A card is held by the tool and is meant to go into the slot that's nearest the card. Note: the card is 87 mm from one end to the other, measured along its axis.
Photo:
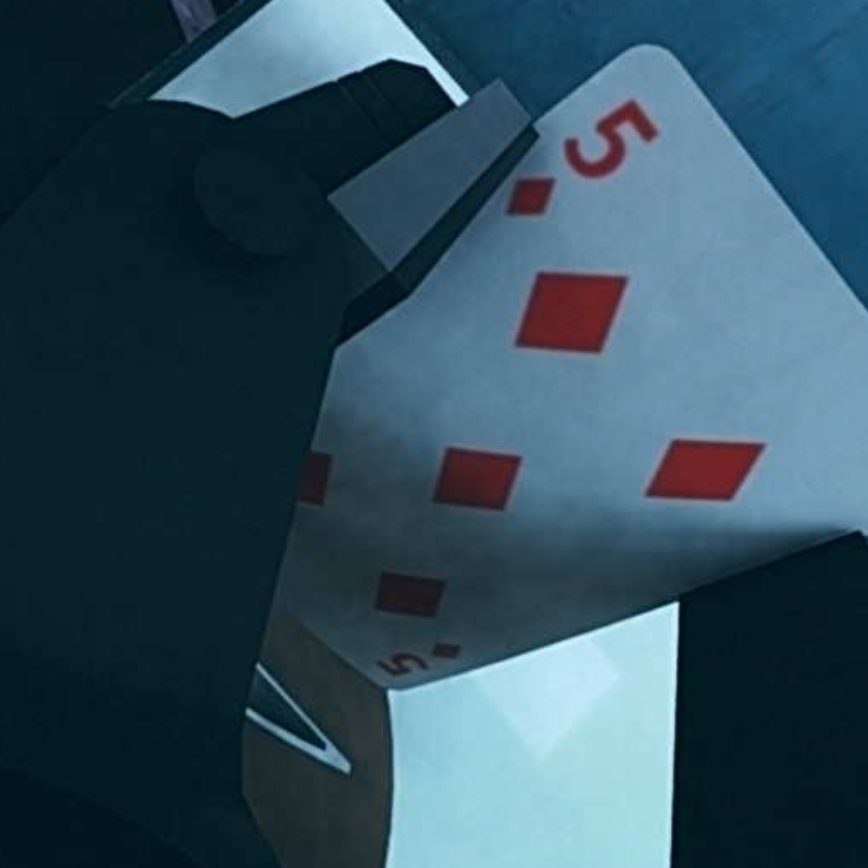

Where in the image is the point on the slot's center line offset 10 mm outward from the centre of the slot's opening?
[236, 586]

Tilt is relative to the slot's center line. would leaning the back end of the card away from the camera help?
yes

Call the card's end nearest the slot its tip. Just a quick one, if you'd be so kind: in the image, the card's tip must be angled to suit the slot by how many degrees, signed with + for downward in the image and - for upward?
+5°

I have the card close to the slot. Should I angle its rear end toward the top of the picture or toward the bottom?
Top

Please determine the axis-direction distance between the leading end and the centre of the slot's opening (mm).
9.1

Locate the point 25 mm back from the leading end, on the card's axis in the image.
[376, 517]

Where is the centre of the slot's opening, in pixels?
[184, 622]

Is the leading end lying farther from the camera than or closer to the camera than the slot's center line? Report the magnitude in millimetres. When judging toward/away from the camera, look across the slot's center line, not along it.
7.7 mm farther

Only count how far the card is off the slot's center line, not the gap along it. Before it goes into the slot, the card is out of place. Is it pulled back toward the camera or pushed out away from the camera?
Pushed out

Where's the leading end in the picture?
[264, 573]

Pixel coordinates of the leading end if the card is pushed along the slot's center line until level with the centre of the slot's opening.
[220, 604]

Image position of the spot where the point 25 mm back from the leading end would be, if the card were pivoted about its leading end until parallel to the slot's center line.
[394, 482]
